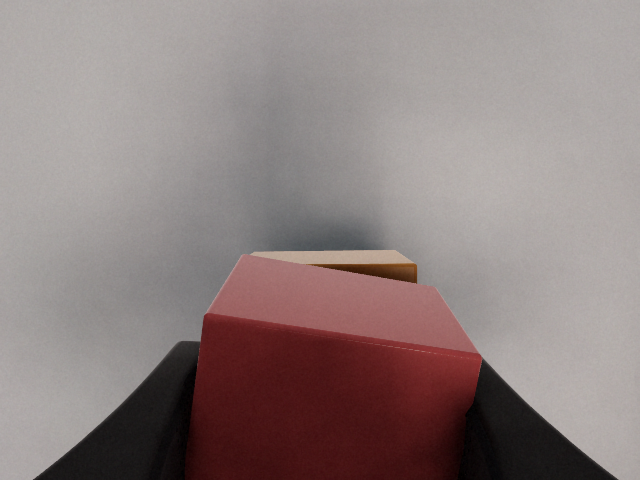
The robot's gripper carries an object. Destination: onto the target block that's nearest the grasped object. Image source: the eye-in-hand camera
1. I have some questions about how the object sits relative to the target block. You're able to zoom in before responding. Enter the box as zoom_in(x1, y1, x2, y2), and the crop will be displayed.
zoom_in(170, 150, 500, 480)
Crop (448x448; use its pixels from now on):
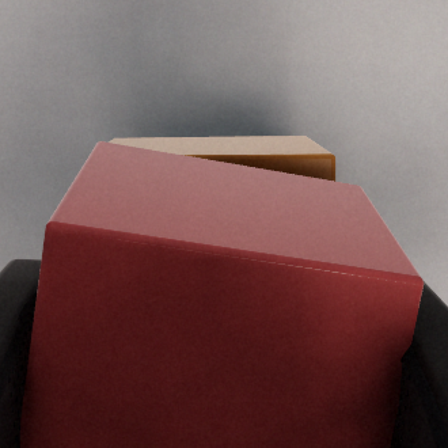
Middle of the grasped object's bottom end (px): (209, 288)
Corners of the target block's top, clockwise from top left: (84, 154), (338, 152), (337, 400), (88, 401)
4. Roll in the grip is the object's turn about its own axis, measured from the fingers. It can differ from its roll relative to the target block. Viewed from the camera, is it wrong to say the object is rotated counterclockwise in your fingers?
Yes
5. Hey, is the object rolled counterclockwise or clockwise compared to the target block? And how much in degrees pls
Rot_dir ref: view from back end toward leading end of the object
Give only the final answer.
Clockwise, 9.1°
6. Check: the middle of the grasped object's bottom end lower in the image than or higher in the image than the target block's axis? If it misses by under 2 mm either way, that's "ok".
ok
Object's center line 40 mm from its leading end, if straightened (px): (212, 379)
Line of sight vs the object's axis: 21.0°
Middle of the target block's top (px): (212, 278)
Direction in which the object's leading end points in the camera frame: [0.01, -0.18, 0.98]
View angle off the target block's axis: 13.2°
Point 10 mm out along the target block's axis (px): (212, 293)
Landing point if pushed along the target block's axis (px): (209, 276)
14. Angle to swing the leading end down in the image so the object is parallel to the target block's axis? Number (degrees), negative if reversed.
7.1
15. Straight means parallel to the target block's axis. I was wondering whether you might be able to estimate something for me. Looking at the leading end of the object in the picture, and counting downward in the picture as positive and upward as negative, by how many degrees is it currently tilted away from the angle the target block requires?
-7.1°
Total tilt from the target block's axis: 7.1°
